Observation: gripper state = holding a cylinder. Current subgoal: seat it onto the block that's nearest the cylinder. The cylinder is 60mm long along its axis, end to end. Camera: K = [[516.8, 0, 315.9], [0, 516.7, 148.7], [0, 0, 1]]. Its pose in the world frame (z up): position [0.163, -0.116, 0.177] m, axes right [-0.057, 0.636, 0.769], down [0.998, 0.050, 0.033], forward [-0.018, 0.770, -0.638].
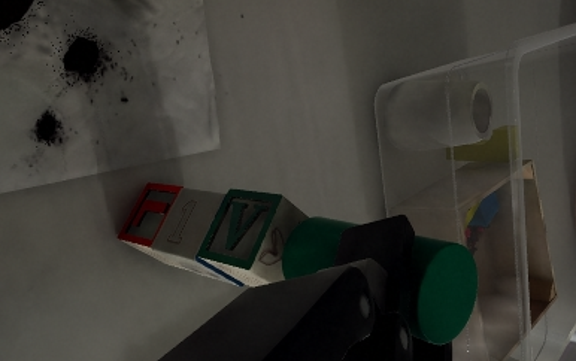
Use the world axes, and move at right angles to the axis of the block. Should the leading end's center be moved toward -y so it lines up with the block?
Yes
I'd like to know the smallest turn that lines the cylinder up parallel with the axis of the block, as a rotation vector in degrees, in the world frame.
[-10, -1, 0]
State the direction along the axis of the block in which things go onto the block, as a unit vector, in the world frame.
[0.00, 0.00, -1.00]
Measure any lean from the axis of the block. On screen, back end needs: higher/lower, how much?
Higher, 3°
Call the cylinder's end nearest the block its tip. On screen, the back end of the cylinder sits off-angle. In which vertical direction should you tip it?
Up
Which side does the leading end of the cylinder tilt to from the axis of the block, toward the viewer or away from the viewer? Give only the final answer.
Away
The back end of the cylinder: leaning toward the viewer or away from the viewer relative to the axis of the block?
Toward
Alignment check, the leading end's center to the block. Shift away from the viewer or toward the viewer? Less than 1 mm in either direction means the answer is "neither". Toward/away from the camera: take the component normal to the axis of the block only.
Toward
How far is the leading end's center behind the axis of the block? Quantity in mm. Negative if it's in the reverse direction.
3.5
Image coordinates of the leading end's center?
(312, 254)
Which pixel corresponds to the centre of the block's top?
(290, 248)
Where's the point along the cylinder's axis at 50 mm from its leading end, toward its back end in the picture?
(420, 288)
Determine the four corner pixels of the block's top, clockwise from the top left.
(283, 194), (325, 229), (297, 300), (249, 270)
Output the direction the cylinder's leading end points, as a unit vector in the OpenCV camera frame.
[-0.64, -0.04, 0.76]
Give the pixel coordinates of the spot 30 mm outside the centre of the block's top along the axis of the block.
(356, 262)
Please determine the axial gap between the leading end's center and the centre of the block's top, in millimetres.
8.0 mm
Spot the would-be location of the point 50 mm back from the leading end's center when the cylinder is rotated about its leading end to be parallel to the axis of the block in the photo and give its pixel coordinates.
(436, 281)
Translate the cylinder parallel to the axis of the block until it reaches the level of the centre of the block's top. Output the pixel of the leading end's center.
(296, 251)
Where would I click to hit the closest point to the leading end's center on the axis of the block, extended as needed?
(306, 251)
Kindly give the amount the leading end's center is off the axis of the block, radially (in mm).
3.6 mm
